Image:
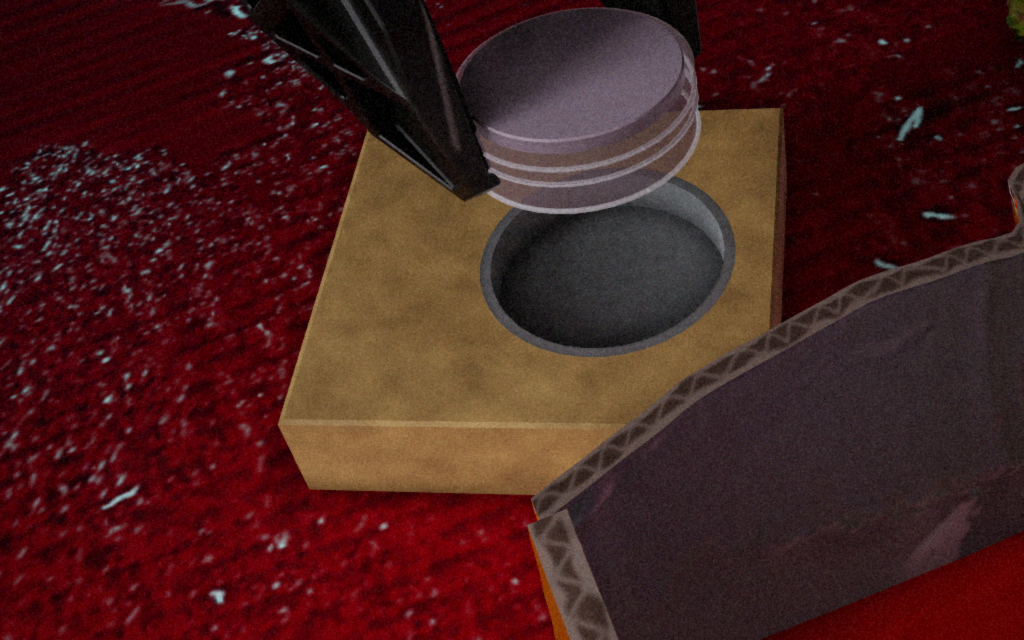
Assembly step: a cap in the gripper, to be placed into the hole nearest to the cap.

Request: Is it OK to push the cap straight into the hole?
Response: No. Swing the cap's top 5 degrees to the near side, pivoting on its bottom. Then push it straight in.
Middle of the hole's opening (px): [605, 257]
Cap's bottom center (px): [582, 140]
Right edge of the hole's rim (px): [722, 234]
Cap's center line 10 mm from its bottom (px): [573, 89]
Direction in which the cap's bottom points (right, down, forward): [0.17, 0.71, 0.68]
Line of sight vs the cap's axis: 53 degrees
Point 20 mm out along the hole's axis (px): [590, 174]
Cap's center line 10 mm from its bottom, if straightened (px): [573, 92]
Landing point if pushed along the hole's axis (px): [604, 260]
